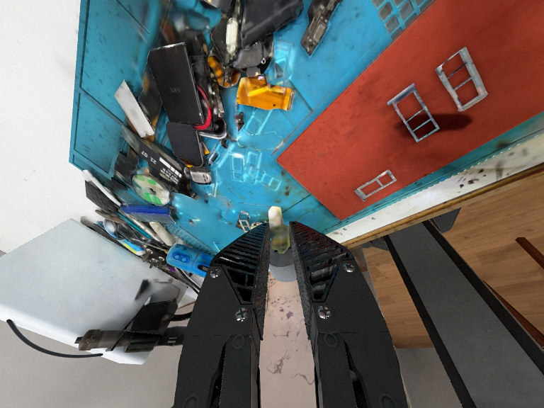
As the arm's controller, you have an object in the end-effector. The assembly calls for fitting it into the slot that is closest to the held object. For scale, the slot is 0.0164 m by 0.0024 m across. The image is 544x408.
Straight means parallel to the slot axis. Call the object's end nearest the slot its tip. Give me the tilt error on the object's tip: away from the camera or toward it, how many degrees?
Toward the camera, 6°
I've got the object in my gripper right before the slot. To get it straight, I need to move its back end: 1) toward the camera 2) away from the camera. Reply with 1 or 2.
1
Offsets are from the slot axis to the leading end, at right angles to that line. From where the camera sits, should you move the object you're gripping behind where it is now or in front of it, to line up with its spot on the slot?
Behind
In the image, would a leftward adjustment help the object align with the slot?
No
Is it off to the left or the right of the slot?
left
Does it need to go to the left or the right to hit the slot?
right
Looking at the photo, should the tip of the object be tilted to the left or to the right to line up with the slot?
To the right.
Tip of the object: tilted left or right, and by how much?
Left by 5°
